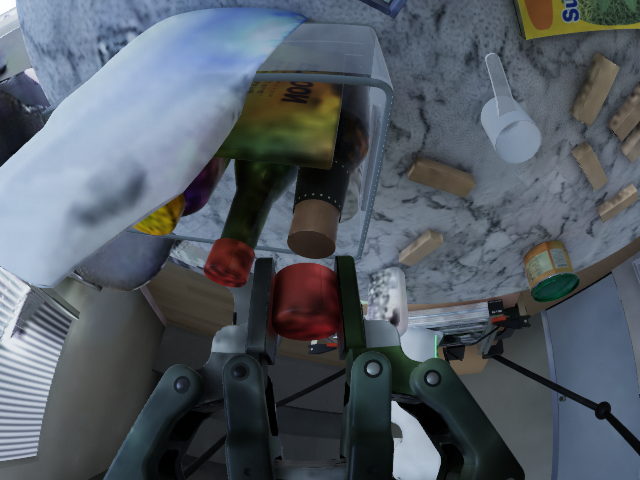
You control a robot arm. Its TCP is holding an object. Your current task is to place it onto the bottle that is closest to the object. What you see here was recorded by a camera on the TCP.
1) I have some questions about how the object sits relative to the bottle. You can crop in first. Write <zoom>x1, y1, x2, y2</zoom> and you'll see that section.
<zoom>200, 180, 380, 360</zoom>
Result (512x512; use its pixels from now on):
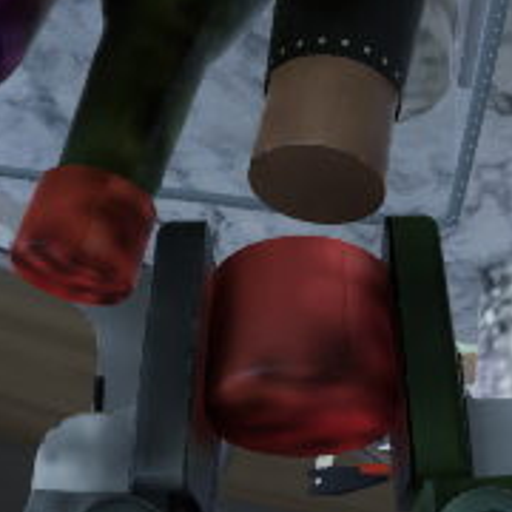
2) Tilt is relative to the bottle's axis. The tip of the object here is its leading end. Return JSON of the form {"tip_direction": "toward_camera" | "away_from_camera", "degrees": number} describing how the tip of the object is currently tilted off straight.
{"tip_direction": "away_from_camera", "degrees": 8.6}
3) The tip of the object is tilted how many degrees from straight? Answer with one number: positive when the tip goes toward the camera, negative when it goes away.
-8.6°
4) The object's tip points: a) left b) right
a
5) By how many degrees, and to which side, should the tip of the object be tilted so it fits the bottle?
8.4° to the right
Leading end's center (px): (301, 291)
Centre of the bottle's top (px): (316, 187)
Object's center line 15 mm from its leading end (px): (302, 386)
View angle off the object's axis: 55.2 deg
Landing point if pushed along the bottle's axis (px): (319, 188)
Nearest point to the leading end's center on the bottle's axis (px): (297, 290)
